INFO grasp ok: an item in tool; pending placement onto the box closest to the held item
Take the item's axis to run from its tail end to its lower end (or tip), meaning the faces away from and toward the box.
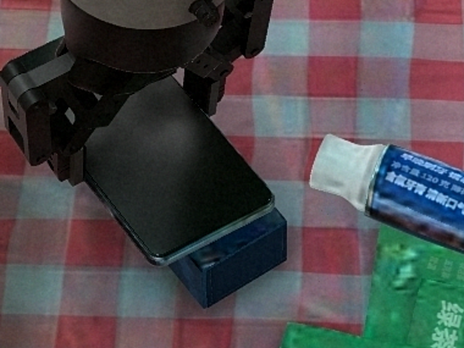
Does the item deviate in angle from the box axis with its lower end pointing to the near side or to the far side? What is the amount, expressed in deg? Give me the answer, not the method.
Near side, 1 degree
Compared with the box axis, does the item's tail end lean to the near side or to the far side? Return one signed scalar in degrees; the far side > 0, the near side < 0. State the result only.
1
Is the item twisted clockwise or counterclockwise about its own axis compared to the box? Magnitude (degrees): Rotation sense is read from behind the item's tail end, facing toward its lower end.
Clockwise, 1 degree
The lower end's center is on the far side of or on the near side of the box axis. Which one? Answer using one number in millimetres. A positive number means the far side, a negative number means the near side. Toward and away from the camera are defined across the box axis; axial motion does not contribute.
-10.8
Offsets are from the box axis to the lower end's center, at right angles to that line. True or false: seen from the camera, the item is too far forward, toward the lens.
True
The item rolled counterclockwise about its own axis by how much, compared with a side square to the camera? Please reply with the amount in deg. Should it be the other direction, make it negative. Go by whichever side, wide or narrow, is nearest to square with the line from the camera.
25
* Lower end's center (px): [136, 138]
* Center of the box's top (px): [163, 145]
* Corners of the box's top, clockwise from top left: [41, 76], [128, 33], [292, 219], [202, 270]
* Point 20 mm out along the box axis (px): [161, 121]
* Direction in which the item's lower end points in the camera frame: [-0.02, 0.66, 0.75]
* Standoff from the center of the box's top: 20.6 mm
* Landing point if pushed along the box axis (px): [138, 163]
